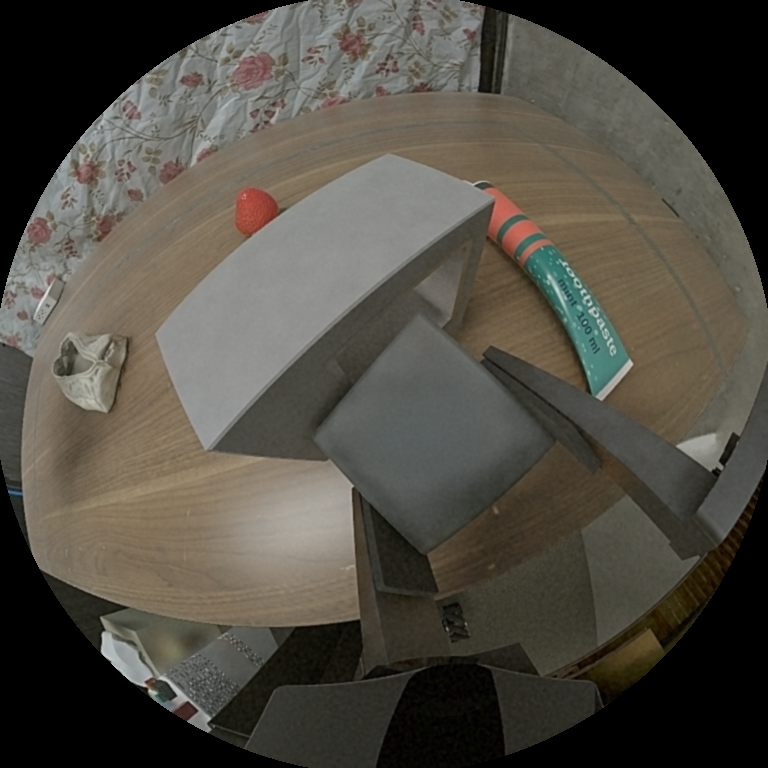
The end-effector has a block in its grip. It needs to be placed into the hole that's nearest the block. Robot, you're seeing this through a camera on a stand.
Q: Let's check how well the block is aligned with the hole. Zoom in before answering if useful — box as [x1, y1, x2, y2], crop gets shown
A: [230, 100, 610, 480]
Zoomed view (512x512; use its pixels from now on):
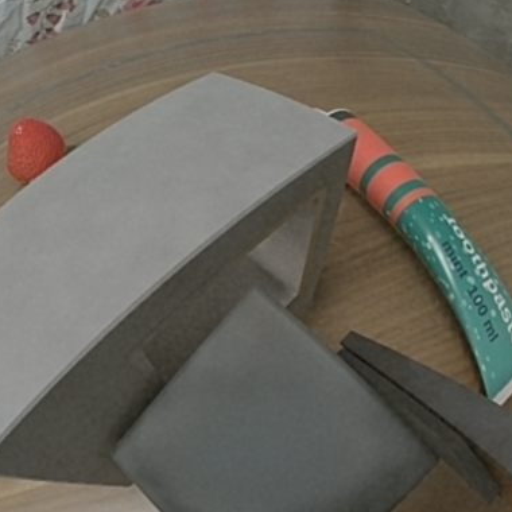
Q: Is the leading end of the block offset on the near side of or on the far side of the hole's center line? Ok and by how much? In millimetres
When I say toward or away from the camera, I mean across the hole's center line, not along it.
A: Far side, 6.6 mm
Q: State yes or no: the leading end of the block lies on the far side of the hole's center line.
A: Yes
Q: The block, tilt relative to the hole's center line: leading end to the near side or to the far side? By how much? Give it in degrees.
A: Near side, 1.1°
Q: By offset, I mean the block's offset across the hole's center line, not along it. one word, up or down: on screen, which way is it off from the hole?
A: down
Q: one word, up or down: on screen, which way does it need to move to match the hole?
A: up
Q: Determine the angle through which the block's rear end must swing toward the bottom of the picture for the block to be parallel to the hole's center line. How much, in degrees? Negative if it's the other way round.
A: -1.4
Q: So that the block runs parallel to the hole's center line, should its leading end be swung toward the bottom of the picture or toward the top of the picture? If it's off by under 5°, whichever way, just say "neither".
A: neither
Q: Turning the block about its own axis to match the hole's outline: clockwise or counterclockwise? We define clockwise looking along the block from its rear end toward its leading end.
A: Clockwise
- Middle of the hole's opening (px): (243, 312)
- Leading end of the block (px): (207, 377)
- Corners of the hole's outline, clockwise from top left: (141, 349), (319, 194), (297, 294), (182, 406)
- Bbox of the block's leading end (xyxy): [106, 280, 282, 453]
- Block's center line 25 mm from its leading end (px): (270, 438)
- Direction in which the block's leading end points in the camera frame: [-0.69, -0.68, 0.25]
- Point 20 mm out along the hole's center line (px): (298, 360)
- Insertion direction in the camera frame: [-0.70, -0.66, 0.27]
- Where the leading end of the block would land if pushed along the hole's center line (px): (201, 370)
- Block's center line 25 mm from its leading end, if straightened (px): (271, 437)
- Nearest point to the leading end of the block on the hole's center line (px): (250, 319)
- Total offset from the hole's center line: 21.0 mm
